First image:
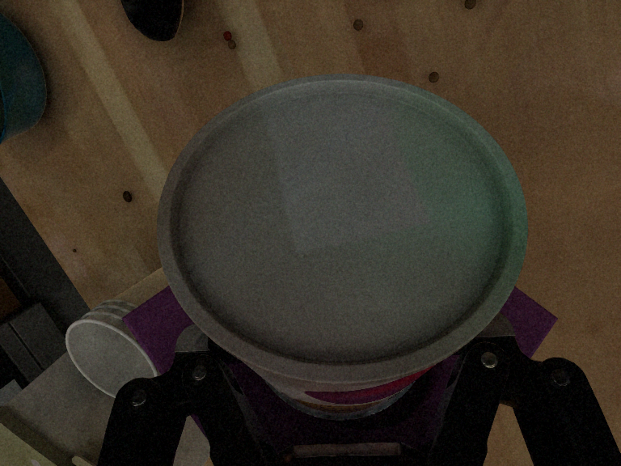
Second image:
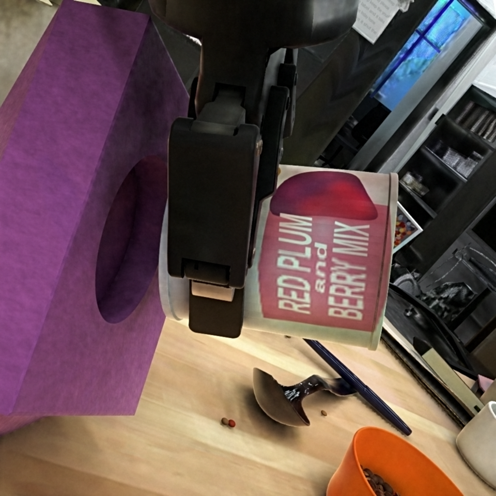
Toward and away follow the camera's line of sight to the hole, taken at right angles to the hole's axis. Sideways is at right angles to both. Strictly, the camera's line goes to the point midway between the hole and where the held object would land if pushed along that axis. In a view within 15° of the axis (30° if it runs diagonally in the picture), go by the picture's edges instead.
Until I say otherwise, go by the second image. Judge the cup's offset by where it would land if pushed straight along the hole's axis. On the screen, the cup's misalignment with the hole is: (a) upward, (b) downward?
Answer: (a) upward

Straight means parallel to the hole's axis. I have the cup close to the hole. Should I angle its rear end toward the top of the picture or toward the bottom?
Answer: Bottom

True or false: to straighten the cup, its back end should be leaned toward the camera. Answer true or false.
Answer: true

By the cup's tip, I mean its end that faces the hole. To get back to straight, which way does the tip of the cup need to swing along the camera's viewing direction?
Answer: Away from the camera

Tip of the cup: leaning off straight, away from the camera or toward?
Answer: Toward

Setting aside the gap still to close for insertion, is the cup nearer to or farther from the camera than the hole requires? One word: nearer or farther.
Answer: farther
